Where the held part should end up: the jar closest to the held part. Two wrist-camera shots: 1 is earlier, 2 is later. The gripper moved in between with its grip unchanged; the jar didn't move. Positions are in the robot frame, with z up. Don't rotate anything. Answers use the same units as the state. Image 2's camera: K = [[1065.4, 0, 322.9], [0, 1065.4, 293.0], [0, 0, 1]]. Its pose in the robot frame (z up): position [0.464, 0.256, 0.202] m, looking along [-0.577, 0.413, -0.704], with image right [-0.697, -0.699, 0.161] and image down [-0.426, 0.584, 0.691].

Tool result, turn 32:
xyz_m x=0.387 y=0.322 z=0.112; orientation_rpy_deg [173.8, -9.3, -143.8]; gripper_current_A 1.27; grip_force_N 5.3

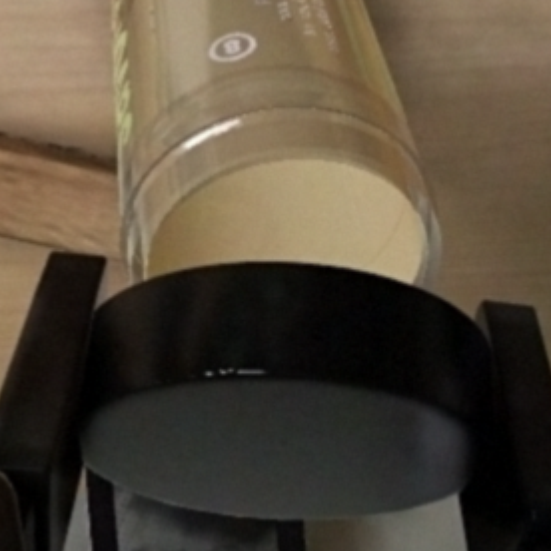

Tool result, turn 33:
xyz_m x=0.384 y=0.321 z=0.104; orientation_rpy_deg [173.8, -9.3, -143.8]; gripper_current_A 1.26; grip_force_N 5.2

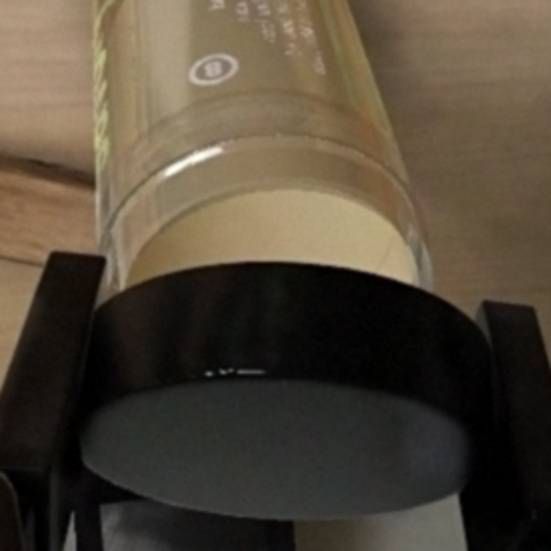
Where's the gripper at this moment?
x=0.384 y=0.321 z=0.104

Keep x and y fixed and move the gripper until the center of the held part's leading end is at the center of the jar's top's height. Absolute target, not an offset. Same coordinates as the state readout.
x=0.384 y=0.321 z=0.089

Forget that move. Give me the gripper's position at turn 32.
x=0.387 y=0.322 z=0.112
